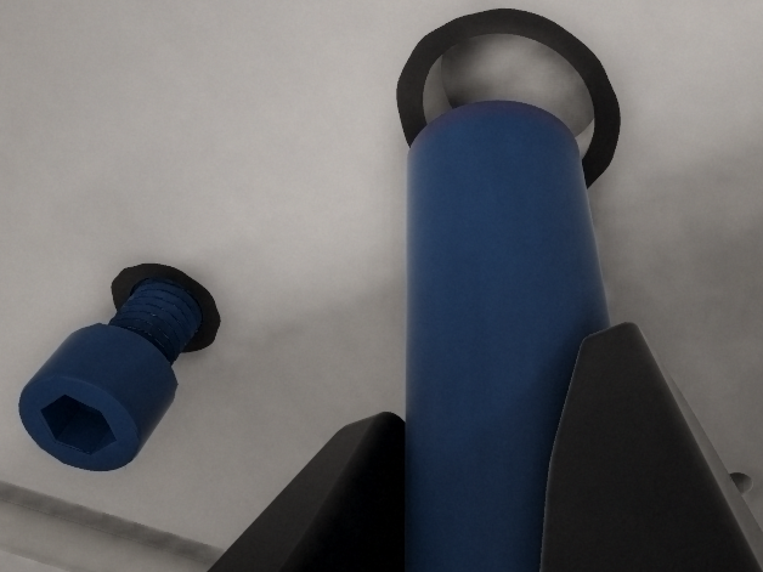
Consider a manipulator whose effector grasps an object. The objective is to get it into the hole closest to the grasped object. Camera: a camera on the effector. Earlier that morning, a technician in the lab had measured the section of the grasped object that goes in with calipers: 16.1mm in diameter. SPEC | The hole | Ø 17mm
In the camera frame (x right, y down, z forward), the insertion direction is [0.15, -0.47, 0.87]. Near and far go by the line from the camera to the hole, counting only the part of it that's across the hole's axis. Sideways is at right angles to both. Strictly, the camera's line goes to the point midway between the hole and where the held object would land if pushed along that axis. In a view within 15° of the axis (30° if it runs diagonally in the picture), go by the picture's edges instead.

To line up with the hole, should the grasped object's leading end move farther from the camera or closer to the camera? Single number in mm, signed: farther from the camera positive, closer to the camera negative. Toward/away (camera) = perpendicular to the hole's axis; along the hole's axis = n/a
-1.8

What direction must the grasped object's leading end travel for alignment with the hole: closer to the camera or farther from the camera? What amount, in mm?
Closer, 1.8 mm

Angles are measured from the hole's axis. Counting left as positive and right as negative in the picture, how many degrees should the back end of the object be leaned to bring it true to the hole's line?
19°

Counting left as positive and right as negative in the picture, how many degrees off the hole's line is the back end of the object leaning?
-19°

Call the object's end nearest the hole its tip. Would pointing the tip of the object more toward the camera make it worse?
Yes

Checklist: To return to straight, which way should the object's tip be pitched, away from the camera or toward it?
The tip should be pitched 8° away from the camera.

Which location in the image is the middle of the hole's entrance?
[506, 115]

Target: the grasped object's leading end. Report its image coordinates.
[493, 162]

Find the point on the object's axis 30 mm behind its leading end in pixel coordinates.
[521, 455]

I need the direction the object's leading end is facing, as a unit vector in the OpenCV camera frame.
[-0.12, -0.66, 0.74]

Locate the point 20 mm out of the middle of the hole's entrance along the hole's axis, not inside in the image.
[458, 231]

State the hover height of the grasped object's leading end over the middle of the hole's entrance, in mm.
5.9 mm

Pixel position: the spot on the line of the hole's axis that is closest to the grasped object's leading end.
[494, 145]

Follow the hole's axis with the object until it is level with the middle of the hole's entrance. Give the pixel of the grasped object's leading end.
[505, 132]

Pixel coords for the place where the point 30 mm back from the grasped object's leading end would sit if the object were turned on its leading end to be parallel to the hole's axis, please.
[401, 387]
